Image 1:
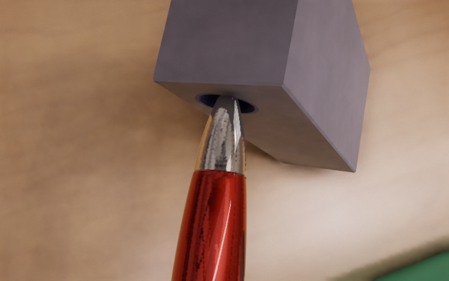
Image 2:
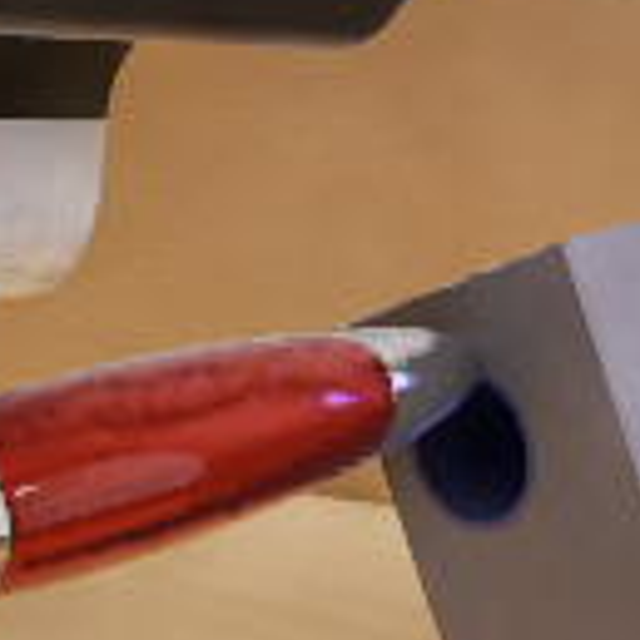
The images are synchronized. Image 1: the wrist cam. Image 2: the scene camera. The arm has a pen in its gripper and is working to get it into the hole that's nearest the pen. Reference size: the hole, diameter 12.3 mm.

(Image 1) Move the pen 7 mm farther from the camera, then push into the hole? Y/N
No. Tilt the pen's back end 5° left and 2° farther from the camera, pivoting on its leading end. Then make that move, and push it straight in.
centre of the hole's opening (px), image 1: (226, 104)
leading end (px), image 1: (228, 97)
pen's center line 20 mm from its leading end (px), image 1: (217, 200)
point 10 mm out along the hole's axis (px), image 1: (217, 149)
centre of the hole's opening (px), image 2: (469, 448)
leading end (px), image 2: (469, 362)
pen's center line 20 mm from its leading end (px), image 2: (300, 411)
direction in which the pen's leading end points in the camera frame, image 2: [0.48, -0.22, 0.85]
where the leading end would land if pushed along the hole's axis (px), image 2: (473, 361)
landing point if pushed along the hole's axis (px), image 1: (228, 94)

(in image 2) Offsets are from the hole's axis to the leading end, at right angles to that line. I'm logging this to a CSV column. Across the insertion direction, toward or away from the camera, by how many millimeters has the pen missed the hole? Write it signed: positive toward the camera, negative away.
3

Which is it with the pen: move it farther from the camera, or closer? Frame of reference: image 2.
Move it farther from the camera, 3 mm.
